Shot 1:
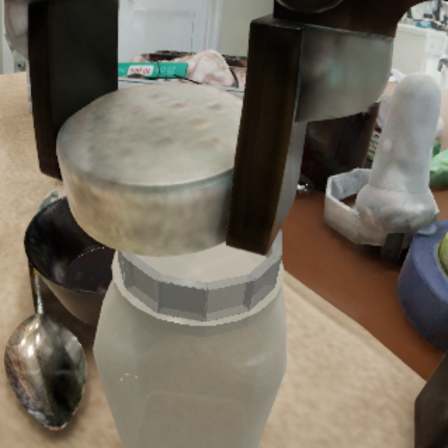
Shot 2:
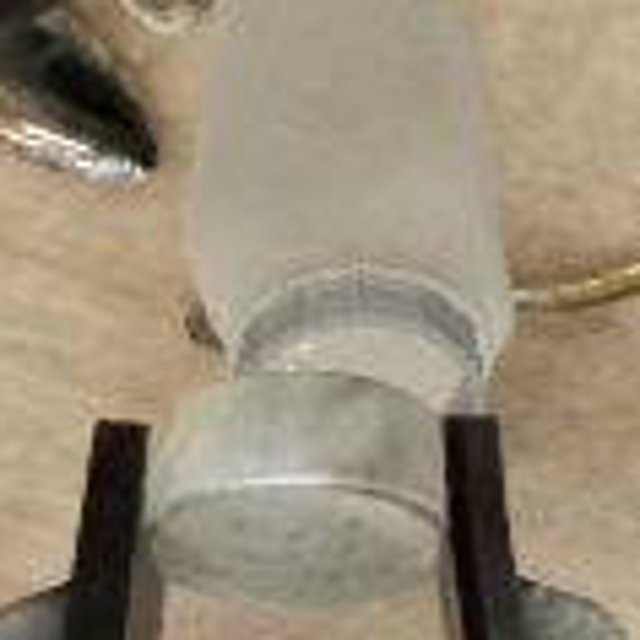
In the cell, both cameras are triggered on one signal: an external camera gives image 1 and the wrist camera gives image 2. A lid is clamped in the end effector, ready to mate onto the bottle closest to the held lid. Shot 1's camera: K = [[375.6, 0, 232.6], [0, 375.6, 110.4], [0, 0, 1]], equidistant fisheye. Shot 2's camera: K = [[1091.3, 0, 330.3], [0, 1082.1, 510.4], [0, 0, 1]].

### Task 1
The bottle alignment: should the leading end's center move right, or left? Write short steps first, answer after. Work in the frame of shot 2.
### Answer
Leading end at [297, 451], bottle at [360, 409]
Gap along the axis ≈ 7.9 mm
Pushed straight on, it lands at [298, 408]
Its miss has a component of 61.4 px left
Scale that way ≈ 7.19 px/mm
Offset = 61.4 / 7.19 = 8.5 mm
So: Right

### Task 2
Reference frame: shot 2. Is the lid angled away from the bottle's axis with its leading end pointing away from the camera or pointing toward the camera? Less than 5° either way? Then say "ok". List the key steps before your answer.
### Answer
Leading end at [297, 451]
10 mm back along its center line: [298, 516]
If it were straight, that would be at [297, 509]
The difference has a component of 8.2 px away from the camera
At about 4.7 px/mm, that's 8.2 / 4.7 = 1.7 mm
Its tail end leans asin(1.7 / 10) = 10° that way, so its leading end points toward the camera
So: Toward

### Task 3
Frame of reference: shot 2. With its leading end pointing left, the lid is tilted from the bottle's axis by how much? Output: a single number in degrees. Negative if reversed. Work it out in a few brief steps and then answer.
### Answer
Leading end at [297, 451]
10 mm back along its center line: [298, 516]
If it were straight, that would be at [297, 509]
The difference has a component of 0.6 px right
At about 7.71 px/mm, that's 0.6 / 7.71 = 0.1 mm
Its tail end leans asin(0.1 / 10) = 1° that way, so its leading end points left
So: 1
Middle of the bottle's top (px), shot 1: [200, 231]
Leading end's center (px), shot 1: [166, 188]
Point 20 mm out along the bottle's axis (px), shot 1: [206, 144]
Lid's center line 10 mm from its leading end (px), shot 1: [163, 147]
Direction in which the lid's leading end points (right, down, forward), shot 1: [-0.04, 0.90, 0.44]
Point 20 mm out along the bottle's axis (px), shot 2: [363, 522]
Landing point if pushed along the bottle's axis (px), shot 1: [165, 219]
